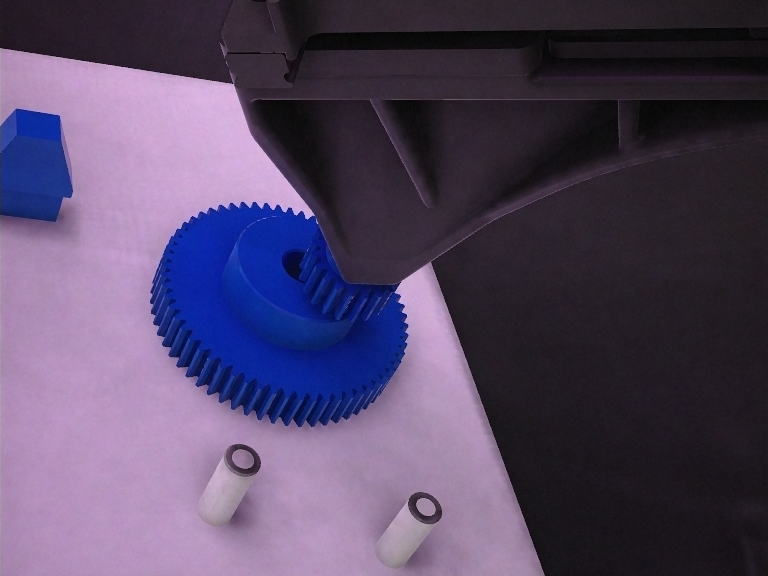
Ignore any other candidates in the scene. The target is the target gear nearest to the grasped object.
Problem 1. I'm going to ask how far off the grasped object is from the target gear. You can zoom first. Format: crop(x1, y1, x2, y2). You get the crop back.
crop(170, 120, 490, 440)
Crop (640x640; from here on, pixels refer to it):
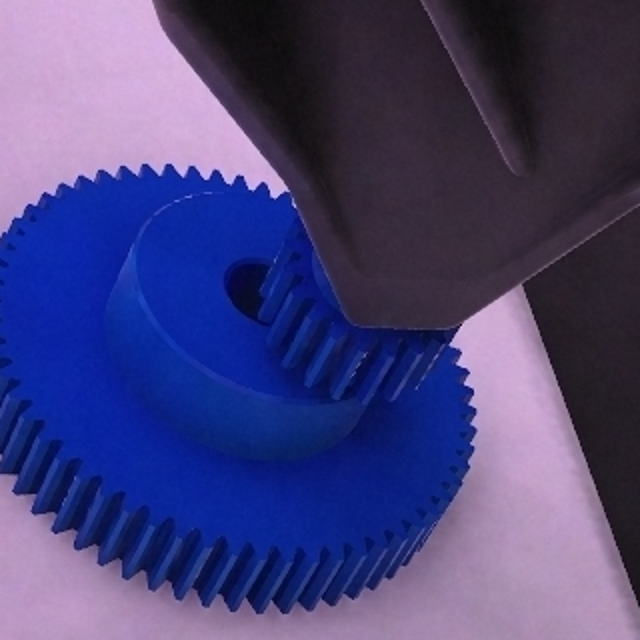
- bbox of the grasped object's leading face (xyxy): [258, 240, 441, 404]
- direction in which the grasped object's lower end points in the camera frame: [-0.32, 0.52, 0.80]
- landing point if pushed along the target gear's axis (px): (334, 350)
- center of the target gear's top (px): (268, 292)
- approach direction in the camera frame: [-0.38, 0.65, 0.65]
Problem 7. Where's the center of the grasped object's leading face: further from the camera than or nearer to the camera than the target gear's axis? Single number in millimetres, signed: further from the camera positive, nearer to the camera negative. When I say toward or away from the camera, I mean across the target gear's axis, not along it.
-3.4
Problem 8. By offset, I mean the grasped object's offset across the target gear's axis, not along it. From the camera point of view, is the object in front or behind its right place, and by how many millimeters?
In front, 3.4 mm
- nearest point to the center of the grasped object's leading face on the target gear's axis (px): (284, 262)
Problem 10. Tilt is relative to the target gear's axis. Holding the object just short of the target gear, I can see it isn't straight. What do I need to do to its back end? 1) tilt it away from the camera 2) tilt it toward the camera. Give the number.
1
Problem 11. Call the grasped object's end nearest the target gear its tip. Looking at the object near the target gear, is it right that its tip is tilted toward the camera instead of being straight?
No
